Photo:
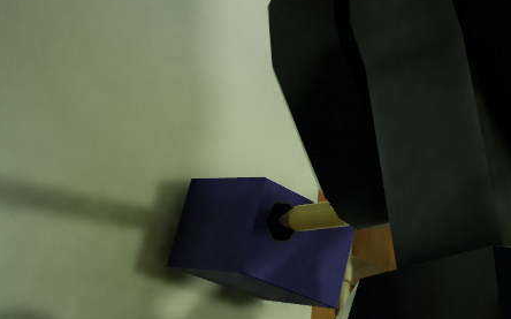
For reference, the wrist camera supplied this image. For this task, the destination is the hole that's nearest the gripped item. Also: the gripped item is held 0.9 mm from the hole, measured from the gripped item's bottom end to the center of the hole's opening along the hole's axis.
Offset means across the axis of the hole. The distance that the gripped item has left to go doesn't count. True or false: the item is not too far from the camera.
True
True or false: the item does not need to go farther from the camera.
False
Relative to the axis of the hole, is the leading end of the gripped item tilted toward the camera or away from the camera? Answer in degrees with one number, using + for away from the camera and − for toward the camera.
+7.6
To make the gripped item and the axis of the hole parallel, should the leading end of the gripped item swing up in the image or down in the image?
up
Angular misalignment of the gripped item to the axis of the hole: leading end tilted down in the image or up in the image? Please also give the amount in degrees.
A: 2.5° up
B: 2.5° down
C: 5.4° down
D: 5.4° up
C
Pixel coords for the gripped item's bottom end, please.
[277, 221]
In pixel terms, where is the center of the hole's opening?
[282, 221]
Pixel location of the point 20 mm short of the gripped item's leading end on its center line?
[316, 216]
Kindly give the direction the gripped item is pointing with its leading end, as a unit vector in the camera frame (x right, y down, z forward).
[-0.65, 0.08, 0.75]
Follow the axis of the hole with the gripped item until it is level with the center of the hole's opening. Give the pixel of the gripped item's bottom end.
[275, 221]
